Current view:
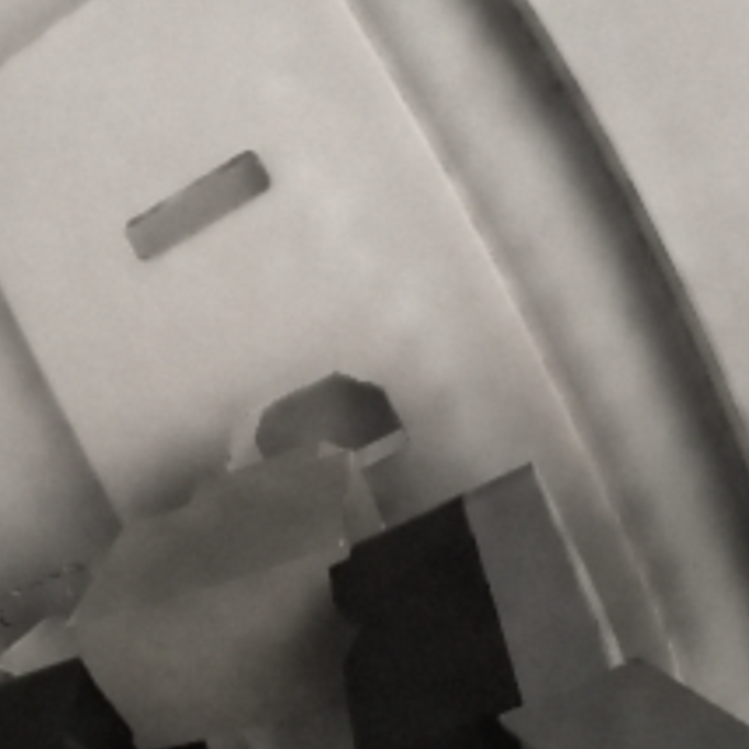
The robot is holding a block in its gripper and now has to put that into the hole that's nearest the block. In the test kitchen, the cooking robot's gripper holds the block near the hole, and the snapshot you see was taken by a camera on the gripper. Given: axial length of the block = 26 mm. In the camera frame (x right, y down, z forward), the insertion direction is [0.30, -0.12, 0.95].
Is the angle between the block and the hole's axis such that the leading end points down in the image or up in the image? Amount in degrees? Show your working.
Leading end at (276, 497)
20 mm back along its center line: (245, 612)
If it were straight, that would be at (212, 576)
The difference has a component of 33.9 px down in the image
At about 12.07 px/mm, that's 33.9 / 12.07 = 2.8 mm
Its rear end leans asin(2.8 / 20) = 8° that way, so its leading end points up in the image
Answer: Up, 8 deg

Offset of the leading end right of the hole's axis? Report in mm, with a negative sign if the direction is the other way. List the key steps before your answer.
Leading end at (276, 497), hole at (309, 439)
Gap along the axis ≈ 8.7 mm
Pushed straight in, it lands at (295, 472)
Its miss has a component of 13.1 px left
Scale that way ≈ 9.45 px/mm
Offset = 13.1 / 9.45 = 1.4 mm
Answer: -1.4

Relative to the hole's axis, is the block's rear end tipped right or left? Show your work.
Leading end at (276, 497)
20 mm back along its center line: (245, 612)
If it were straight, that would be at (212, 576)
The difference has a component of 31.5 px right
At about 13.01 px/mm, that's 31.5 / 13.01 = 2.4 mm
Its rear end leans asin(2.4 / 20) = 7° that way, so its leading end points left
Answer: Right

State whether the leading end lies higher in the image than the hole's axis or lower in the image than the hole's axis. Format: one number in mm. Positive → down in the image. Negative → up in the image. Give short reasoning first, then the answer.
Leading end at (276, 497), hole at (309, 439)
Gap along the axis ≈ 8.7 mm
Pushed straight in, it lands at (295, 472)
Its miss has a component of 34.1 px down in the image
Scale that way ≈ 9.27 px/mm
Offset = 34.1 / 9.27 = 3.7 mm
Answer: +3.7
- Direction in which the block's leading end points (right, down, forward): [0.18, -0.26, 0.95]
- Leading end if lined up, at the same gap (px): (291, 461)
